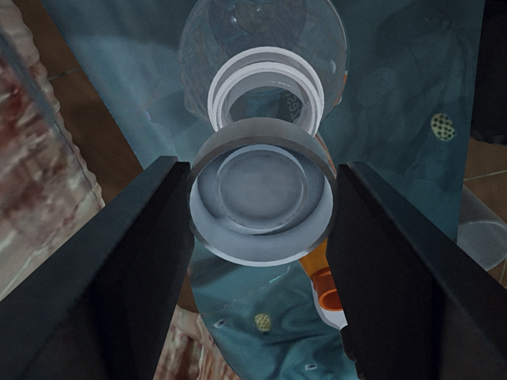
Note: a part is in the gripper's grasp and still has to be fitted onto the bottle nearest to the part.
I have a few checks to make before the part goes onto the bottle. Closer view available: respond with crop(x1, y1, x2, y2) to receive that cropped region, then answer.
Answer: crop(130, 20, 380, 270)
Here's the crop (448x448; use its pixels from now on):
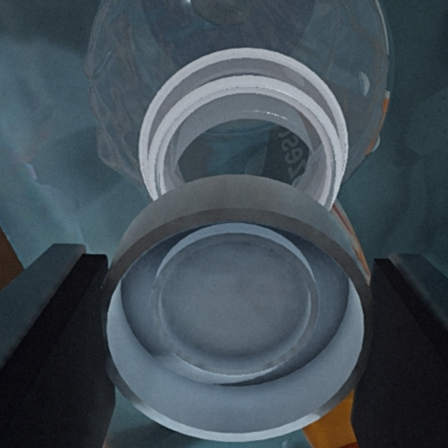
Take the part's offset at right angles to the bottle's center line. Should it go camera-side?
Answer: Yes.
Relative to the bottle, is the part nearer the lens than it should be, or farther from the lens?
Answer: Farther
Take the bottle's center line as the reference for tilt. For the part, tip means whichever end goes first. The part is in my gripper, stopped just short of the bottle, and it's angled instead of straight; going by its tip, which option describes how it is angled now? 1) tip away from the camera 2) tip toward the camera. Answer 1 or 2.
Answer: 1
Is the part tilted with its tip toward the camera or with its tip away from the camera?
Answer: It's tilted 6° with its tip away from the camera.
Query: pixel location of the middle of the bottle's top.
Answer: (246, 192)
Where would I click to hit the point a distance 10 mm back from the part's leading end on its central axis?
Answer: (234, 329)
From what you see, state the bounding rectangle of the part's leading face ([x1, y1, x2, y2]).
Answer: [111, 171, 357, 385]
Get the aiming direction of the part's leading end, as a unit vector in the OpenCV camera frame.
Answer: [0.01, -0.51, 0.86]
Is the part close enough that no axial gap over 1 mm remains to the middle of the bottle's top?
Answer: no
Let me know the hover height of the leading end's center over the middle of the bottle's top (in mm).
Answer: 25
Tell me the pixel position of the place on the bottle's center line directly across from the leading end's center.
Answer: (253, 274)
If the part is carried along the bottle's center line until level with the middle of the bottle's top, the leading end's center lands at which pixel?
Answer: (231, 207)
